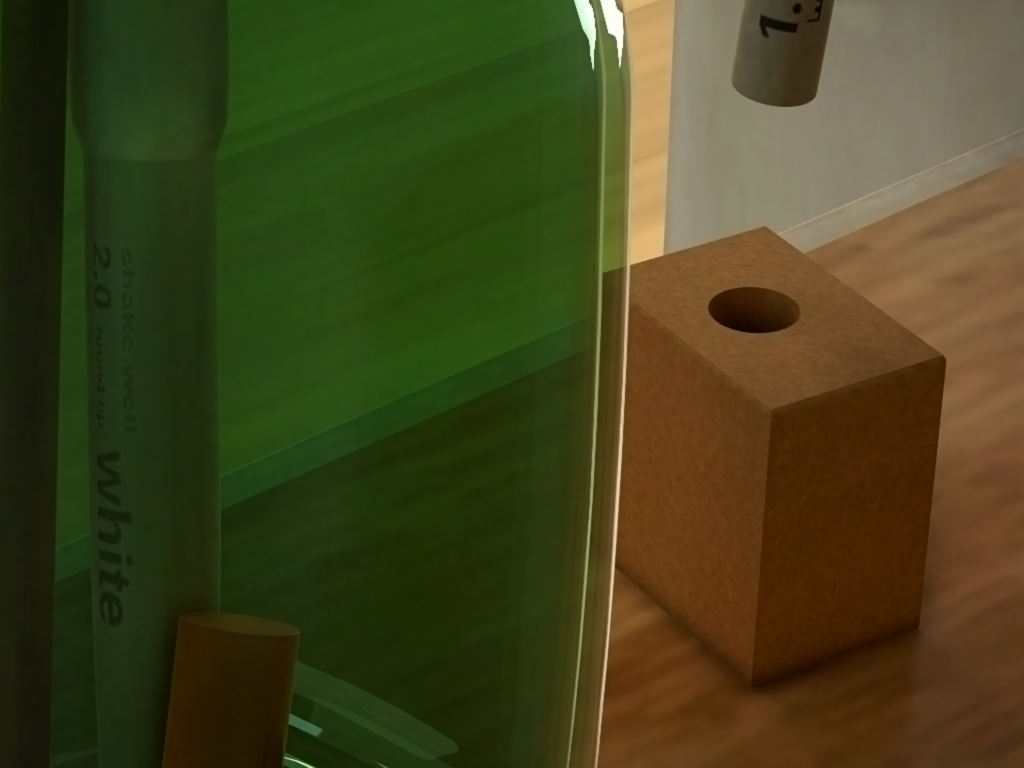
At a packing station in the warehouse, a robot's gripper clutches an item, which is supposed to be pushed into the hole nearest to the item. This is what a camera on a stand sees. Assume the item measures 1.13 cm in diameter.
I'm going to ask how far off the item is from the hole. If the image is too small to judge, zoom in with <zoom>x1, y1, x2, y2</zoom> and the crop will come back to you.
<zoom>464, 0, 1024, 560</zoom>
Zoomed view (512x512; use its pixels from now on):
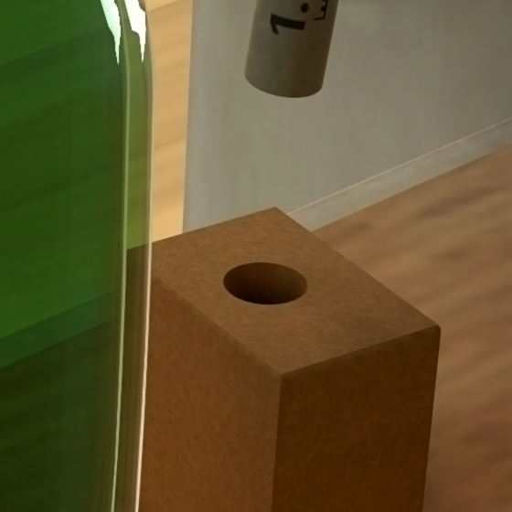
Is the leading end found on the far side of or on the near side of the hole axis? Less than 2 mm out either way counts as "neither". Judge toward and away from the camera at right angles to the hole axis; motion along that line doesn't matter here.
Far side
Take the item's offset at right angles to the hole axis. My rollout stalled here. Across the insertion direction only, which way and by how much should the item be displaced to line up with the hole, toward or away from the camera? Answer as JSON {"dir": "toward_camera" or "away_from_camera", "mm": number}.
{"dir": "toward_camera", "mm": 5.1}
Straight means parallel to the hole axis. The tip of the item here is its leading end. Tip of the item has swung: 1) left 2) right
1
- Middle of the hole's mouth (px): (265, 283)
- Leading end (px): (283, 79)
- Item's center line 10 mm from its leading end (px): (295, 15)
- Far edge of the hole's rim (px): (266, 262)
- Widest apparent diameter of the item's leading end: 79 px
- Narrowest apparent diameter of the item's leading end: 35 px
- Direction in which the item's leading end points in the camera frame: [-0.13, 0.84, 0.52]
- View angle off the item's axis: 64 deg
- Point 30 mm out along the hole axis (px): (278, 94)
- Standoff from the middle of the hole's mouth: 29.8 mm
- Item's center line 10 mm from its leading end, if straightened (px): (287, 14)
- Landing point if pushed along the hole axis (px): (269, 266)
